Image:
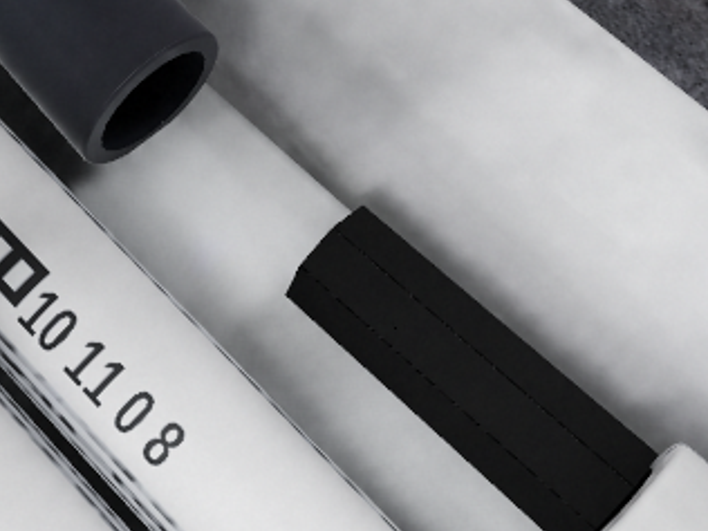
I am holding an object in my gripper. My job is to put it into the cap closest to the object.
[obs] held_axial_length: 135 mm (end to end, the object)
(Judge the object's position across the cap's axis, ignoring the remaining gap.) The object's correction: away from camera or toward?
Toward the camera.
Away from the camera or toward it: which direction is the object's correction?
Toward the camera.
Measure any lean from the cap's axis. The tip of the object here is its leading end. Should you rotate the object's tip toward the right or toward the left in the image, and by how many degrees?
Toward the right, 4.9°
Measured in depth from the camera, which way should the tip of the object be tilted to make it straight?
Toward the camera
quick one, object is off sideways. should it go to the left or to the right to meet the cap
to the left
